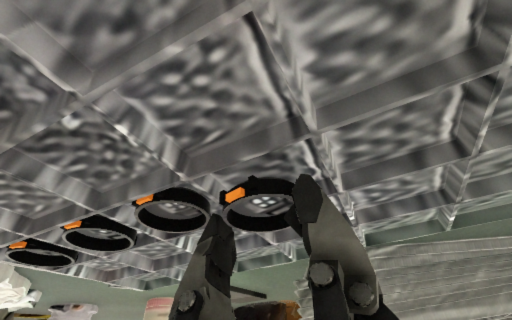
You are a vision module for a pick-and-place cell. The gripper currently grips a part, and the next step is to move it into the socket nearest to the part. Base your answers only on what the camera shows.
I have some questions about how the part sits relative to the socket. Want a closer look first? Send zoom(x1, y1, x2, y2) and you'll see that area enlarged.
zoom(180, 50, 430, 300)
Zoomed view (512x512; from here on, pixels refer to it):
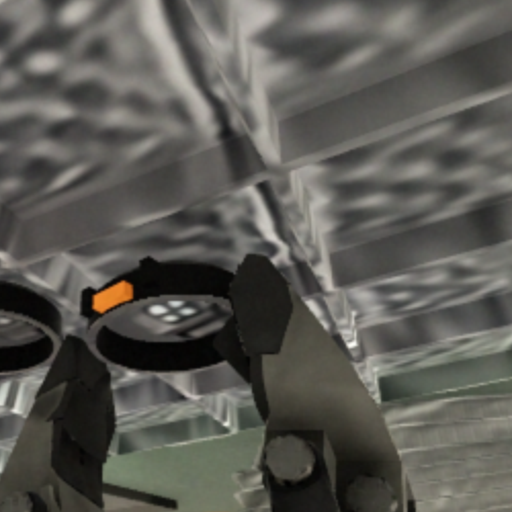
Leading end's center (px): [171, 301]
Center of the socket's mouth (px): [183, 279]
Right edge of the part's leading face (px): [250, 294]
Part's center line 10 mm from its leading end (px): [174, 334]
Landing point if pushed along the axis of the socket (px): [170, 291]
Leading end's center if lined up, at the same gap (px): [184, 290]
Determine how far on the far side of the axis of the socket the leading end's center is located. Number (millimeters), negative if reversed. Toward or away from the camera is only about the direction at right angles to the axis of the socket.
+6
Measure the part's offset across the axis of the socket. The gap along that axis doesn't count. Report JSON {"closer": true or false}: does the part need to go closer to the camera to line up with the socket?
{"closer": true}
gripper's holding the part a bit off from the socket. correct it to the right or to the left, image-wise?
to the right
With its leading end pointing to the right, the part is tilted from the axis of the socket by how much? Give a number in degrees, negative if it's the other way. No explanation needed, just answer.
0
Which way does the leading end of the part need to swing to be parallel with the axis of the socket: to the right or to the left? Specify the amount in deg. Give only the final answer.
0°
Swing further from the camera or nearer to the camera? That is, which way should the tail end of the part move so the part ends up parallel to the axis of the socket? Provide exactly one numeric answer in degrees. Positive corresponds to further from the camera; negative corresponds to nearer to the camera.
-1
